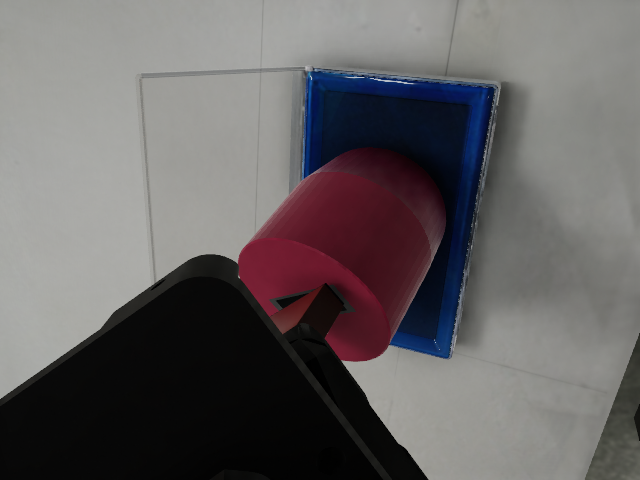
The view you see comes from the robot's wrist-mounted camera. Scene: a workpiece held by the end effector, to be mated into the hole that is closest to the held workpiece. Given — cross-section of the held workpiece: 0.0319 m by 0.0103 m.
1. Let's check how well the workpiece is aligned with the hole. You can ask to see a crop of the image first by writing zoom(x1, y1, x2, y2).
zoom(260, 220, 420, 380)
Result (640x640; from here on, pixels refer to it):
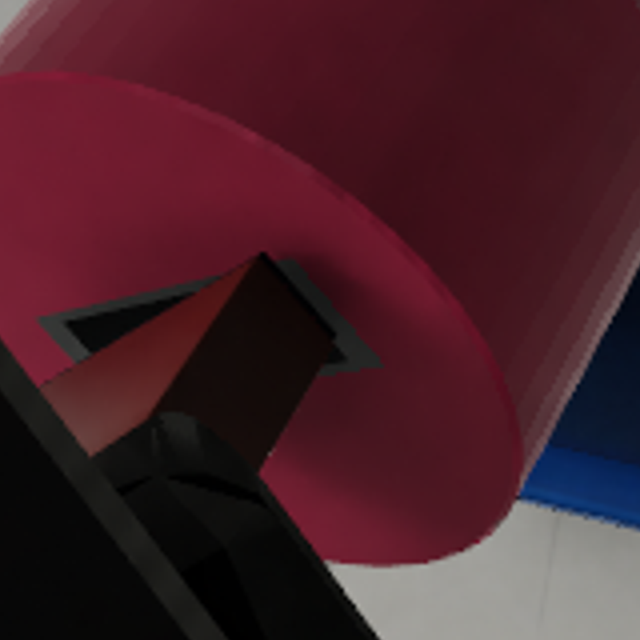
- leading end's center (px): (182, 360)
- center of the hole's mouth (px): (198, 340)
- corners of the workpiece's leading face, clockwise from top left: (36, 383), (264, 246), (341, 334), (108, 462)
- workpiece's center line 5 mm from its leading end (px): (159, 394)
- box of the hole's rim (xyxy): [61, 273, 349, 399]
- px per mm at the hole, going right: 10.6
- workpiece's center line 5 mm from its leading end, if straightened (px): (154, 401)
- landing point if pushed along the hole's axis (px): (220, 305)
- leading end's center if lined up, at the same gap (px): (161, 394)
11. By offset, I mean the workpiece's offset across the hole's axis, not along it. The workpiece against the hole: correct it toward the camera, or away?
away
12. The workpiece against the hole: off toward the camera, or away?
toward the camera
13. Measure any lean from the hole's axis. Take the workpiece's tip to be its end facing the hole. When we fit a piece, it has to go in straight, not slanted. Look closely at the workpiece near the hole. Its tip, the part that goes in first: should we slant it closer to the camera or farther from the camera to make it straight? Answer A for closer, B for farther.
A
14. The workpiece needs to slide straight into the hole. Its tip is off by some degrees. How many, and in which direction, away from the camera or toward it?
15.5 degrees, away from the camera.
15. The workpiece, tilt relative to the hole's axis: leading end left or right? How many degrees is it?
0.0°
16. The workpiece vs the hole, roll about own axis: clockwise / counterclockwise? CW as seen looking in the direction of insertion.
counterclockwise
